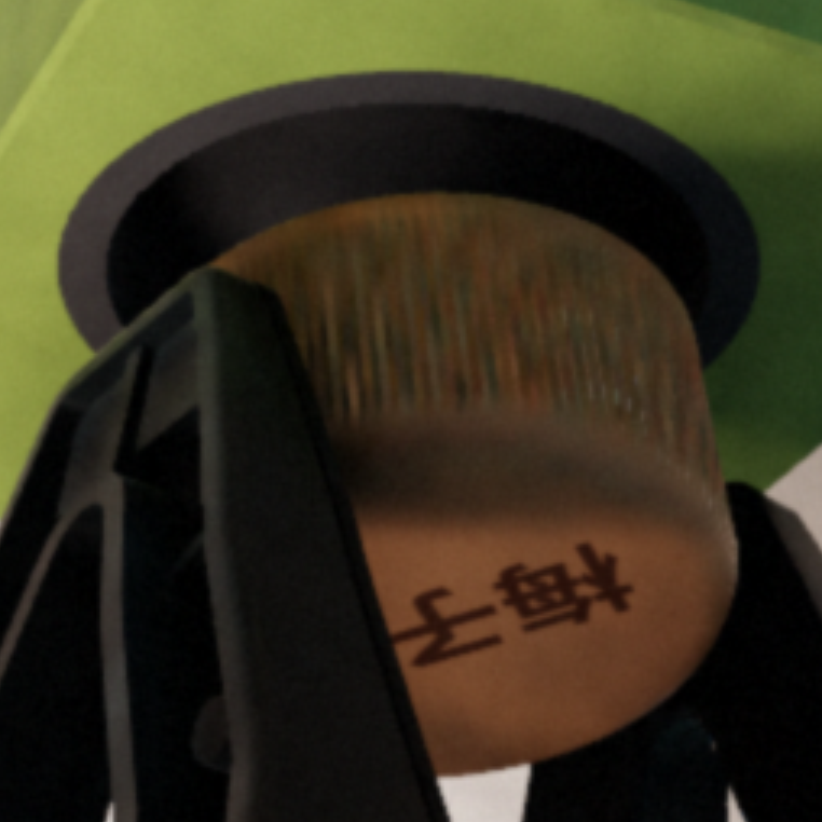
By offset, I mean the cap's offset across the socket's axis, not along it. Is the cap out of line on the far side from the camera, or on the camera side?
On the far side from the camera, 0.6 mm.

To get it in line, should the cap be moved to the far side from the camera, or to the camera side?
To the camera side, 0.6 mm.

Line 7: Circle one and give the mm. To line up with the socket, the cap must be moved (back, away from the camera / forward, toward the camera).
Forward, toward the camera, 0.6 mm

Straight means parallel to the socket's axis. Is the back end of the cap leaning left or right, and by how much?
Right, 4°

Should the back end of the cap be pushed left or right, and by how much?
Left, 4°

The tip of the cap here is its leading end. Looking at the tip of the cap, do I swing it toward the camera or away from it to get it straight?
Toward

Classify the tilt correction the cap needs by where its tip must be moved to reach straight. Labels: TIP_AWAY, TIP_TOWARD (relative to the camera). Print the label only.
TIP_TOWARD

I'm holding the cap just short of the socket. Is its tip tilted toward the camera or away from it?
Away from the camera.
